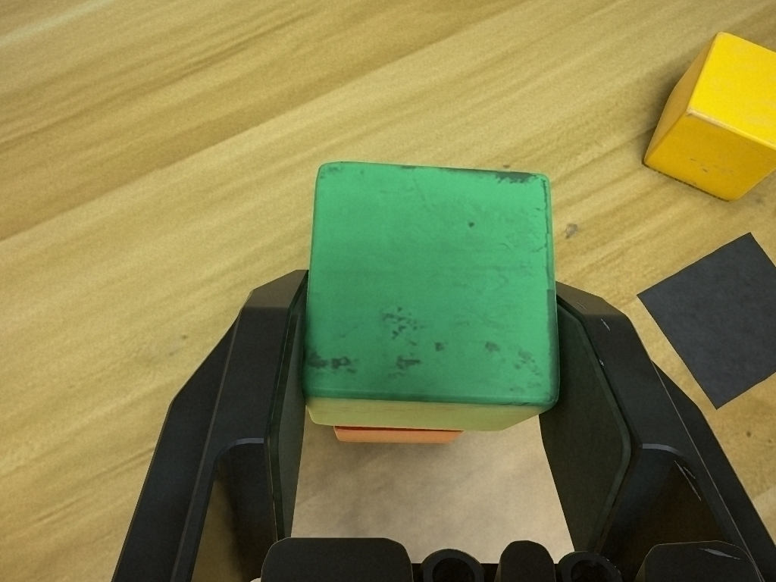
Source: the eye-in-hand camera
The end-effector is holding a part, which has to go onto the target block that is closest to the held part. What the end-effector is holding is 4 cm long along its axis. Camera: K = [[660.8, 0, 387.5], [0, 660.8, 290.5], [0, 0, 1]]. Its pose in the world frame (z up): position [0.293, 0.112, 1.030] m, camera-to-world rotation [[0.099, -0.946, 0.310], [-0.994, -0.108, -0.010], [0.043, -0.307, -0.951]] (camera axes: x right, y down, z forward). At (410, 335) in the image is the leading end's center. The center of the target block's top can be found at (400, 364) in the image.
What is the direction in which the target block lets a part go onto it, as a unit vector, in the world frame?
[0.00, 0.00, -1.00]
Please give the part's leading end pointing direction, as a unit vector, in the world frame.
[0.00, 0.02, -1.00]
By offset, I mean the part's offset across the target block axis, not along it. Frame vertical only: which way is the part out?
Toward the bottom
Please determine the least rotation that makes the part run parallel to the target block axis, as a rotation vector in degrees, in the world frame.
[-1, 0, 0]
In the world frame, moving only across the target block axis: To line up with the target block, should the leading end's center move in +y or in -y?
-y
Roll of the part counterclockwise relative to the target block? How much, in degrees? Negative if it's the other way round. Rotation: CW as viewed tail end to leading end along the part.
-1
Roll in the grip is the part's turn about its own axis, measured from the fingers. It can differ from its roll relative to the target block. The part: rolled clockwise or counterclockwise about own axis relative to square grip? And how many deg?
1 degree clockwise
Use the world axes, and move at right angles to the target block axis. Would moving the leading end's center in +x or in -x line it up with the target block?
+x
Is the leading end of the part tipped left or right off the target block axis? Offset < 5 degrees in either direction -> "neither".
neither
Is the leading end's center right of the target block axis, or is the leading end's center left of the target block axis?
Left
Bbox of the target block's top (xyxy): [332, 299, 468, 431]
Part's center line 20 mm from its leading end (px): (420, 310)
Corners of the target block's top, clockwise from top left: (337, 299), (464, 302), (468, 431), (332, 429)
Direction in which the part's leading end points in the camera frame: [-0.06, 0.30, 0.95]
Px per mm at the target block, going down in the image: 3.2
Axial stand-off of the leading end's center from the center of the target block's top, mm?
Can't tell exactly when looking along the axis: roughly 45 to 67 mm. A side view would settle it.
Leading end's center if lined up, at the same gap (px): (417, 309)
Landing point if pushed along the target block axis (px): (395, 383)
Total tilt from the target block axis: 1 degree
